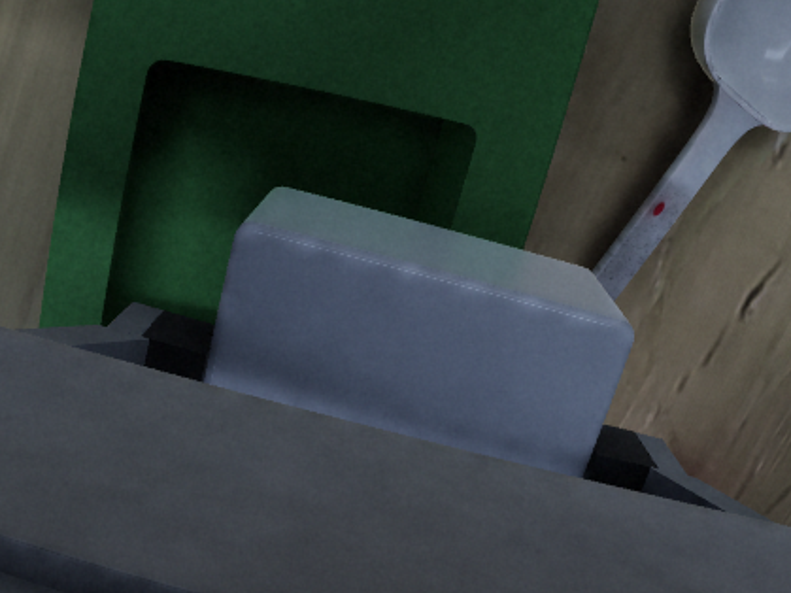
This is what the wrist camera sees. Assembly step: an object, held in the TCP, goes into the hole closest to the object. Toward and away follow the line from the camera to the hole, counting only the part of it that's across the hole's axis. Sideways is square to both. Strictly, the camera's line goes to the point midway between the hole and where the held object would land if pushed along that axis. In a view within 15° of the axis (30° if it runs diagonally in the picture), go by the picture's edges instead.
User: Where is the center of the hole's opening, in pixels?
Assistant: [282, 253]
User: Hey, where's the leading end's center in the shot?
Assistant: [392, 380]
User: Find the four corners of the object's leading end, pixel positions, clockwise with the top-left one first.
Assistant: [270, 182], [598, 270], [497, 551], [204, 478]
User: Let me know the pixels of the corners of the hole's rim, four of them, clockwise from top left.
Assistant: [150, 56], [480, 127], [394, 417], [92, 379]
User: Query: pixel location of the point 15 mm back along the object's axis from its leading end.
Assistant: [390, 416]
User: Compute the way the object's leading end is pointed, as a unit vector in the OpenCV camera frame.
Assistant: [0.06, -0.32, 0.95]
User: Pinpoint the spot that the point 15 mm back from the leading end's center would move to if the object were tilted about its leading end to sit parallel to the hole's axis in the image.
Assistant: [418, 424]
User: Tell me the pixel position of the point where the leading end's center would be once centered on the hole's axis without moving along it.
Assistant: [296, 281]
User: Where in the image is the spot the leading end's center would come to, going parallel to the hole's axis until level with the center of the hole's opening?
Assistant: [373, 347]
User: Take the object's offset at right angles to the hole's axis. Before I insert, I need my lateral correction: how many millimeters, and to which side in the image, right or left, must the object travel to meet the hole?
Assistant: 6.1 mm, left
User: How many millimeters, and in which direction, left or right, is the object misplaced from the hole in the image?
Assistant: 6.1 mm, right
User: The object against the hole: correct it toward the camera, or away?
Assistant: toward the camera
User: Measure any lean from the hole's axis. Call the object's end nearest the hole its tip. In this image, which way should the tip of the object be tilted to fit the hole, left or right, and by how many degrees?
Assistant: Left, 12 degrees
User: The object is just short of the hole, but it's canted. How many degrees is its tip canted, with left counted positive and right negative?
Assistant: -12°
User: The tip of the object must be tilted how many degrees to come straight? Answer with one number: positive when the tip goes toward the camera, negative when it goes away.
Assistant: +13°
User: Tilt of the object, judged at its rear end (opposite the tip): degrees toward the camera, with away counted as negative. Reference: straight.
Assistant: 13°
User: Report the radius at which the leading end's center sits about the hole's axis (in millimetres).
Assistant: 25.3 mm
